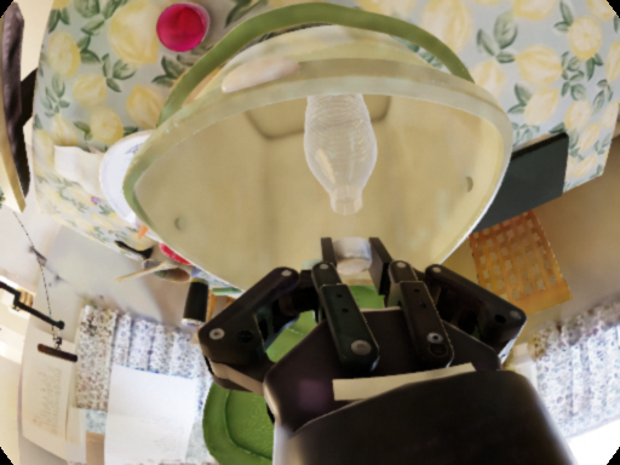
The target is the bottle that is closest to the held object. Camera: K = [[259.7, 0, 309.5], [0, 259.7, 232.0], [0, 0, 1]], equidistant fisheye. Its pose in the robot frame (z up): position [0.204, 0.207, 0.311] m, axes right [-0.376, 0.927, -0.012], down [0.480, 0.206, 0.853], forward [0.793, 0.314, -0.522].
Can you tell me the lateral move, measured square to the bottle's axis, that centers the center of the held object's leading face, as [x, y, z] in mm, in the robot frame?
[-3.3, -1.7, 0.0]
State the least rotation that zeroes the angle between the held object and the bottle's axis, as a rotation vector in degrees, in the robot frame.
[0, 2, 0]
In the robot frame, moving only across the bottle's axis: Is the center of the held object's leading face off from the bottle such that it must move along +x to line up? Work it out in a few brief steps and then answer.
Move right ≈ 0.3 mm, along [-0.52, 0.85, 0.00]
Move farther from the camera ≈ -3.7 mm, along [0.85, 0.52, 0.00]
x: 0.3 × -0.52 + -3.7 × 0.85 = -3.3 mm
Final answer: no
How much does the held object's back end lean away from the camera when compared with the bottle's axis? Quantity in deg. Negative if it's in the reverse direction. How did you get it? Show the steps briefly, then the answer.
Leading end at [349, 247]
10 mm back along its center line: [350, 260]
If it were straight, that would be at [350, 260]
The difference has a component of 0.1 px closer to the camera
At about 0.65 px/mm, that's 0.1 / 0.65 = 0.2 mm
Its back end leans asin(0.2 / 10) = 1° that way, so its leading end points farther from the camera
Final answer: -1
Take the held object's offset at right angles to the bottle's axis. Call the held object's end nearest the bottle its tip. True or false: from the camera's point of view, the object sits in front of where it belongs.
False
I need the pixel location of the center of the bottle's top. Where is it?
[346, 205]
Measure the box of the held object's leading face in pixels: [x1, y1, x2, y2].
[328, 236, 370, 257]
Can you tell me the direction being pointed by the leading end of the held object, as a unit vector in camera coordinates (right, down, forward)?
[0.00, -0.84, 0.54]
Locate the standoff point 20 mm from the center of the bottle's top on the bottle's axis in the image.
[348, 229]
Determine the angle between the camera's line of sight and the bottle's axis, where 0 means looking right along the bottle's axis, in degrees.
53 degrees
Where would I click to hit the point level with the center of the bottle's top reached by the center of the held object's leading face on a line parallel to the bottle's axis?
[346, 208]
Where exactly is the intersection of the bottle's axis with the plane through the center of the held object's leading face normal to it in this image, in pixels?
[349, 244]
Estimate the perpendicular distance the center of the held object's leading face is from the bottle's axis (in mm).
3.7 mm
